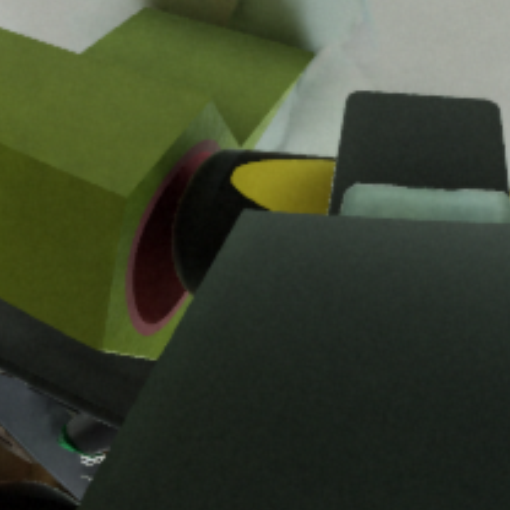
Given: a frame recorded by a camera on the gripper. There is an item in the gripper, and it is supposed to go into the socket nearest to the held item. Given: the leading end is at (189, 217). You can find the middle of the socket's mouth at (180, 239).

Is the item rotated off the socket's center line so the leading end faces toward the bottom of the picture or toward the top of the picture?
Down
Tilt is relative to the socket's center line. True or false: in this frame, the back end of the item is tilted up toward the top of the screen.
True
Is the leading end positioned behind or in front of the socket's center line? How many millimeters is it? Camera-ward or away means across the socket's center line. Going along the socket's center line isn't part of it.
In front, 3.9 mm
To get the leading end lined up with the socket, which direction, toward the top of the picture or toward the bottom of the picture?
Down
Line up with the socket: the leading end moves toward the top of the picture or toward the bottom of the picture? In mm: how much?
Down, 3.8 mm
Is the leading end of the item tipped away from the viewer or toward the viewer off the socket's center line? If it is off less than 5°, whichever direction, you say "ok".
ok
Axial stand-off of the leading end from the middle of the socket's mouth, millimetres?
1.6 mm
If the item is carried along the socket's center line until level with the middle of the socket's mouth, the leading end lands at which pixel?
(180, 213)
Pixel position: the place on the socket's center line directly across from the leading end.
(189, 242)
